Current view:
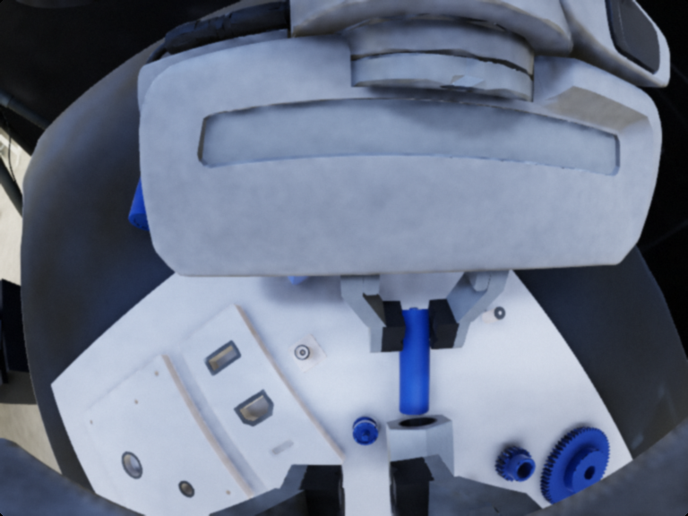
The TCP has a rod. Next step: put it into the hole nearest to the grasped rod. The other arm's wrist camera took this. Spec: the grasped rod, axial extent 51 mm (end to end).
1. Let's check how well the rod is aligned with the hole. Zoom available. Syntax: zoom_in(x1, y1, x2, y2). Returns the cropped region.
zoom_in(340, 310, 520, 490)
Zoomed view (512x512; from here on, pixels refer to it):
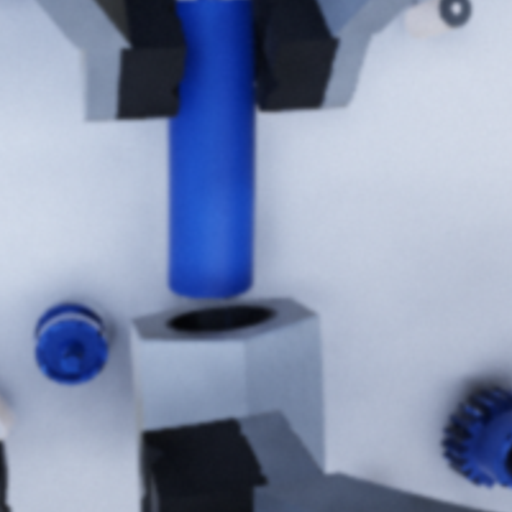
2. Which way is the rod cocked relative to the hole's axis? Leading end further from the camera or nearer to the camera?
further
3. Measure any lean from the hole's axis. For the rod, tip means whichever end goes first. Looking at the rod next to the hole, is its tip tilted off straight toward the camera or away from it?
Its tip is tilted off away from the camera.
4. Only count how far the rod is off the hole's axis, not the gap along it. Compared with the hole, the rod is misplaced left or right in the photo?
Left
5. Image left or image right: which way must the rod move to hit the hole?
Image right
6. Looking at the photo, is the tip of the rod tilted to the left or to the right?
To the left.
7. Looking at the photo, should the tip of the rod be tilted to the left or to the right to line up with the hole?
To the right.
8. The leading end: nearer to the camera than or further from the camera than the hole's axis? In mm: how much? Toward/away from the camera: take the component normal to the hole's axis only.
further, 6.9 mm
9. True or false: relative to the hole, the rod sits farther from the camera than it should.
True
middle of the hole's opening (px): (221, 318)
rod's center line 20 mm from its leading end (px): (212, 175)
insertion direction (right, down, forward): [0.06, 0.94, -0.34]
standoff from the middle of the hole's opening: 4.1 mm
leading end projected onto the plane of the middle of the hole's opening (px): (211, 310)
